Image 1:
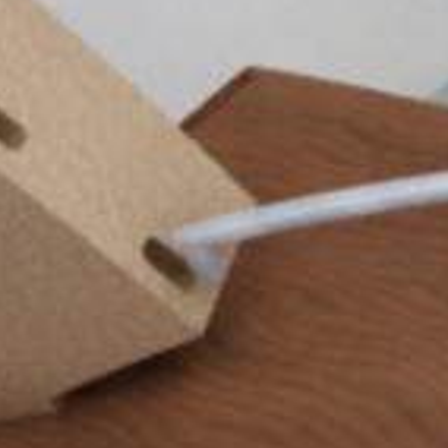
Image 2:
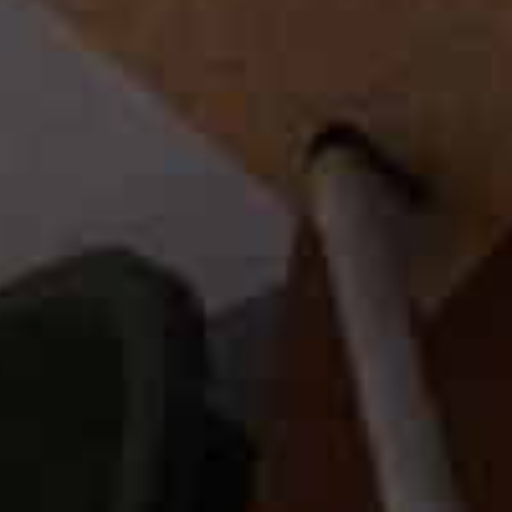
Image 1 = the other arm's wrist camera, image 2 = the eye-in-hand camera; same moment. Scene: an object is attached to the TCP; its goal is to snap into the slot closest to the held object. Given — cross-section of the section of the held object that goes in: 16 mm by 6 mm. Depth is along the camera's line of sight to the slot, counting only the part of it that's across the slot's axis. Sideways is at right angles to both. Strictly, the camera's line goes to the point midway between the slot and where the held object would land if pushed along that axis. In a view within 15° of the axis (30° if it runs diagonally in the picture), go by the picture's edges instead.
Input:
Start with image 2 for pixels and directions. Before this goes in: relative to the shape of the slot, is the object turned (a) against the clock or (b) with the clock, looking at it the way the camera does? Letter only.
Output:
b
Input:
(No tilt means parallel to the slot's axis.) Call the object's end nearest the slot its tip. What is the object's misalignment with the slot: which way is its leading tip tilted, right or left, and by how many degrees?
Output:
Left, 14 degrees
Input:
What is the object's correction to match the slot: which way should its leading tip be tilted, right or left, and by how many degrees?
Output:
Right, 14 degrees
